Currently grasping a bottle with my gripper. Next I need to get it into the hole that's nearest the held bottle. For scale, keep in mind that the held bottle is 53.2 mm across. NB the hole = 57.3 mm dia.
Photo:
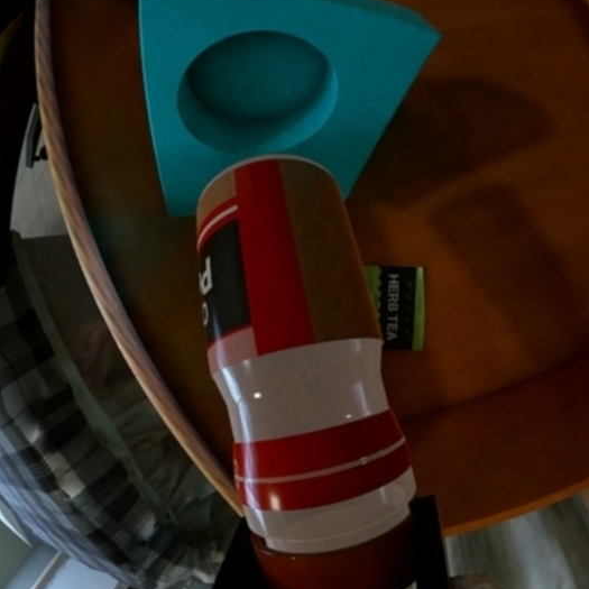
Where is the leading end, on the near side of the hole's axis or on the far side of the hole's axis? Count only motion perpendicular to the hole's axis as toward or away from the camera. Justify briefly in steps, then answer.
Leading end at (268, 201), hole at (257, 100)
Gap along the axis ≈ 26.9 mm
Pushed straight in, it lands at (264, 153)
Its miss has a component of 53.2 px to the far side
Scale that way ≈ 1.9 px/mm
Offset = 53.2 / 1.9 = 28.0 mm
So: far side
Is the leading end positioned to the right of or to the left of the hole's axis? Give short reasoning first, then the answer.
Leading end at (268, 201), hole at (257, 100)
Gap along the axis ≈ 26.9 mm
Pushed straight in, it lands at (264, 153)
Its miss has a component of 5.1 px right
Scale that way ≈ 2.59 px/mm
Offset = 5.1 / 2.59 = 2.0 mm
So: right
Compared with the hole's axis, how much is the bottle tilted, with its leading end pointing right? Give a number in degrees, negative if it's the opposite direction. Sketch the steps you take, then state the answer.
Leading end at (268, 201)
50 mm back along its center line: (290, 327)
If it were straight, that would be at (281, 329)
The difference has a component of 9.1 px right
At about 3.19 px/mm, that's 9.1 / 3.19 = 2.9 mm
Its back end leans asin(2.9 / 50) = 3° that way, so its leading end points left
So: -3
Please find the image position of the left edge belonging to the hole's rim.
(178, 112)
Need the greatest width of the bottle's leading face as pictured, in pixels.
136
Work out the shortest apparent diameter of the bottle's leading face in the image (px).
84
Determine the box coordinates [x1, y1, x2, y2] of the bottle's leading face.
[199, 151, 334, 237]
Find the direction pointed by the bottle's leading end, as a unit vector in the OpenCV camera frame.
[-0.23, -0.95, 0.21]
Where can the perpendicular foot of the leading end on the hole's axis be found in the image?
(258, 146)
